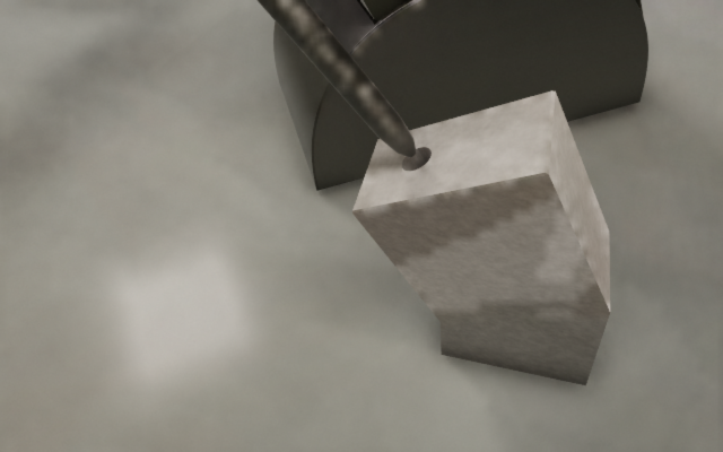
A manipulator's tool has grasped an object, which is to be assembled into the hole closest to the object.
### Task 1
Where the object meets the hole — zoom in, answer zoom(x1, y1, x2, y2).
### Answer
zoom(320, 70, 470, 220)
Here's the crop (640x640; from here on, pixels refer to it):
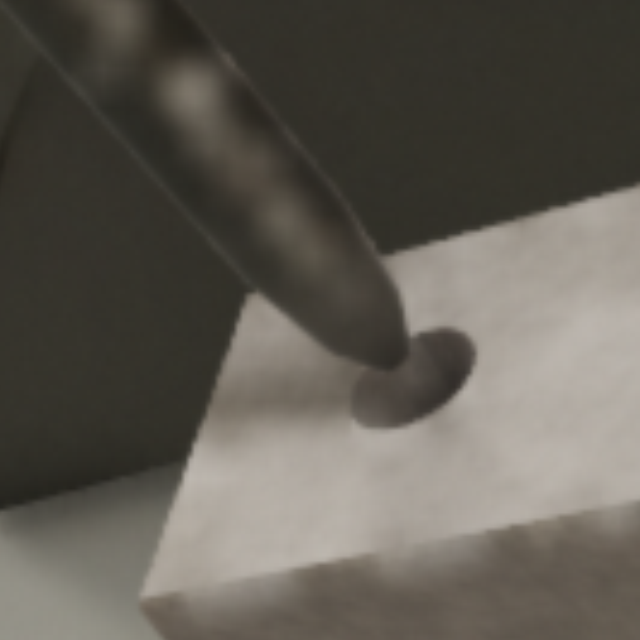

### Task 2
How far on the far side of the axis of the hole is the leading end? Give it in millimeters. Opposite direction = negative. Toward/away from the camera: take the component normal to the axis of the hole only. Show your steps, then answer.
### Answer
Leading end at (399,363), hole at (412,378)
Gap along the axis ≈ 1.4 mm
Pushed straight in, it lands at (409,379)
Its miss has a component of 1.0 px farther from the camera
Scale that way ≈ 8.97 px/mm
Offset = 1.0 / 8.97 = 0.1 mm
Final answer: 0.1

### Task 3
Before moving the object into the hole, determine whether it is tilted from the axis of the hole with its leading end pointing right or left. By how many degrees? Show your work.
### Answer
Leading end at (399,363)
20 mm back along its center line: (200,129)
If it were straight, that would be at (241,117)
The difference has a component of 41.4 px left
At about 17.57 px/mm, that's 41.4 / 17.57 = 2.4 mm
Its rear end leans asin(2.4 / 20) = 7° that way, so its leading end points right
Final answer: 7° right

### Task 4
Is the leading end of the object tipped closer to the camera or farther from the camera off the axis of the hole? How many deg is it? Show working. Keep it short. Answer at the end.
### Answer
Leading end at (399,363)
20 mm back along its center line: (200,129)
If it were straight, that would be at (241,117)
The difference has a component of 16.5 px farther from the camera
At about 7.86 px/mm, that's 16.5 / 7.86 = 2.1 mm
Its rear end leans asin(2.1 / 20) = 6° that way, so its leading end points closer to the camera
Final answer: 6° closer
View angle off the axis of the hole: 56°
